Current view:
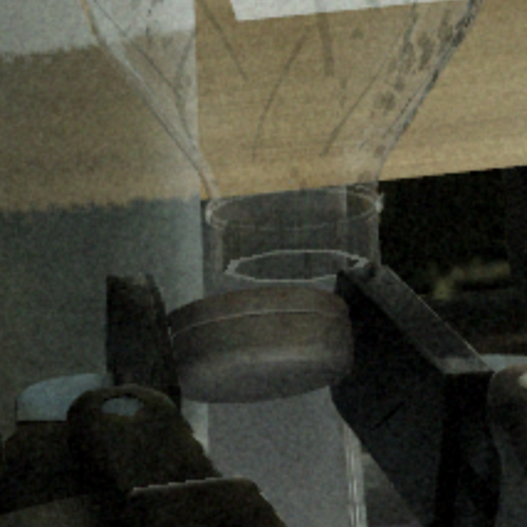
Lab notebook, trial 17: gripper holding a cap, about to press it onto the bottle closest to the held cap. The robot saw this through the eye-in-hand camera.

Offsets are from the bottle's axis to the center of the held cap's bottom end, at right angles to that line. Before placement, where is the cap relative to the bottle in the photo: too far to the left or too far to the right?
It's too far to the left.
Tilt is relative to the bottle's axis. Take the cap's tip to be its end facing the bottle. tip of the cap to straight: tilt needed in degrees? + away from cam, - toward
-6°
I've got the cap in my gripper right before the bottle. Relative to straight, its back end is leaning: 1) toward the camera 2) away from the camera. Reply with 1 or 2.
1
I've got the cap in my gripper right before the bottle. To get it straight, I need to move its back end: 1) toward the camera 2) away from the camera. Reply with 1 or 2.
2
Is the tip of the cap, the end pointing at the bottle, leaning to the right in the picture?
No
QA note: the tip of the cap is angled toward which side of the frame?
Left
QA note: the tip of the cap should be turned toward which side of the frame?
Right
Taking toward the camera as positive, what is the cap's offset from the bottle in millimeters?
6 mm
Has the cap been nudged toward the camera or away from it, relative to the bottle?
Toward it
